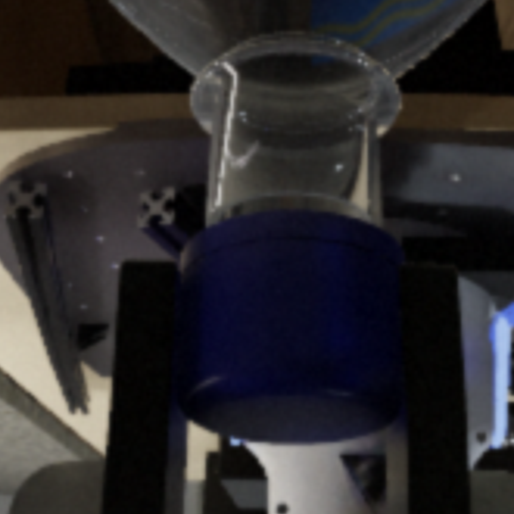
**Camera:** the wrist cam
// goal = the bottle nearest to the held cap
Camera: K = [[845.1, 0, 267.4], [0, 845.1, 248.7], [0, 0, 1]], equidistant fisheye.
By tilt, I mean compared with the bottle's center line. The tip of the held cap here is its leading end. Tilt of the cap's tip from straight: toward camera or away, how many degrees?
Away, 4.2°

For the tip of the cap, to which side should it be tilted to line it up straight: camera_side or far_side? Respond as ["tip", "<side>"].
["tip", "camera_side"]

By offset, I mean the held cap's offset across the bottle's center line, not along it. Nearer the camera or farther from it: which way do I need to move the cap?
Farther from it.
